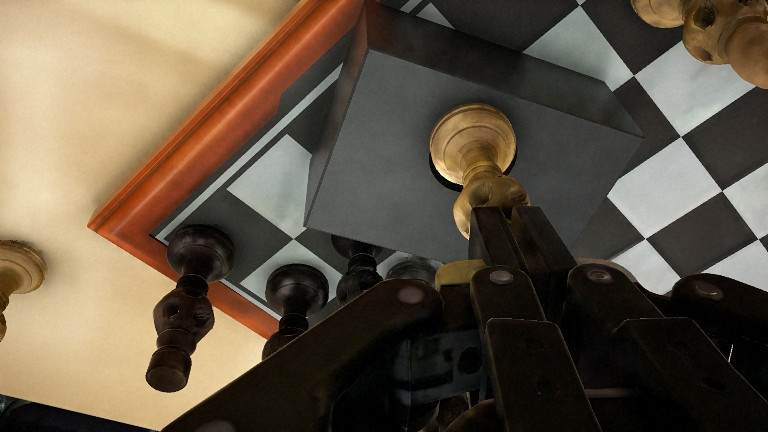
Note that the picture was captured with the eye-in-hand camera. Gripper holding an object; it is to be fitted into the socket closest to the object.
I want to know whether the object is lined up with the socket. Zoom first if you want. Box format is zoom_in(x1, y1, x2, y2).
zoom_in(380, 0, 590, 210)
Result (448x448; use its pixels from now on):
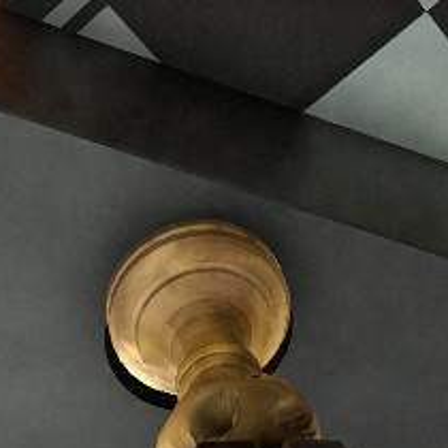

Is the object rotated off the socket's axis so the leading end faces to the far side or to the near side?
Far side

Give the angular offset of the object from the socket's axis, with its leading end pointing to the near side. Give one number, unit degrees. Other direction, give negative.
-1.8

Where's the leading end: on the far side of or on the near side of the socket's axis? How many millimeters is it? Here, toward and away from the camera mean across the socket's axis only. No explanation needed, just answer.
7.0 mm to the near side

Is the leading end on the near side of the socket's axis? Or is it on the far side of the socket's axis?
Near side
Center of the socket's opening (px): (198, 333)
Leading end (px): (193, 298)
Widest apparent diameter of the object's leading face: 181 px
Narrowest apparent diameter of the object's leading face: 155 px
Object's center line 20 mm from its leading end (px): (213, 362)
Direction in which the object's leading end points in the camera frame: [-0.03, -0.57, 0.82]

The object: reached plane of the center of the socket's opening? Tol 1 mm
Yes
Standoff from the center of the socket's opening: 0.7 mm
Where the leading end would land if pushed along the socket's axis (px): (193, 296)
